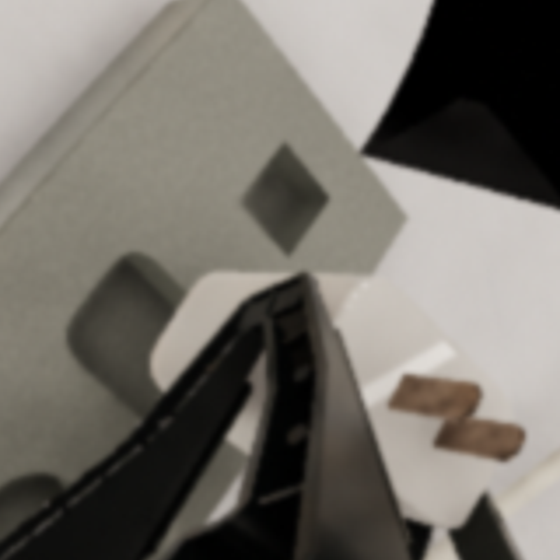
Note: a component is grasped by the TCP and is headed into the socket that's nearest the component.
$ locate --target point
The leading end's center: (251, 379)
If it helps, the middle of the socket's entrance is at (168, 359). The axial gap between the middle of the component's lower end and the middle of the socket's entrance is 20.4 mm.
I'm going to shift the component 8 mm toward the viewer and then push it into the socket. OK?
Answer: No. Swing the component's back end 3° away from the viewer, pivoting on its leading end. Roll it 5° clockwise, as seen from its back end. Then make that move, and guide it straight in.
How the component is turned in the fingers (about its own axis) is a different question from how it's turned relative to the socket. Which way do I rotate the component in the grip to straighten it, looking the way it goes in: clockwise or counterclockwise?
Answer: clockwise
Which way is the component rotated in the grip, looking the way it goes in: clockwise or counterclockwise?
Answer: counterclockwise
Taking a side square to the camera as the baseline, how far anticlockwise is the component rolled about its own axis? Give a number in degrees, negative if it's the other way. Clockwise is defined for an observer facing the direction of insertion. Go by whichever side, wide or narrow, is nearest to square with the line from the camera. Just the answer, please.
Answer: -23
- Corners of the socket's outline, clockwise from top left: (134, 237), (268, 375), (201, 471), (52, 339)
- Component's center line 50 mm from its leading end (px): (425, 412)
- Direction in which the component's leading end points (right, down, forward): [-0.57, 0.07, 0.81]
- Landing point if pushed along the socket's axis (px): (197, 366)
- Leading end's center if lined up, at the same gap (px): (220, 372)
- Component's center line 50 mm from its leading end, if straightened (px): (432, 419)
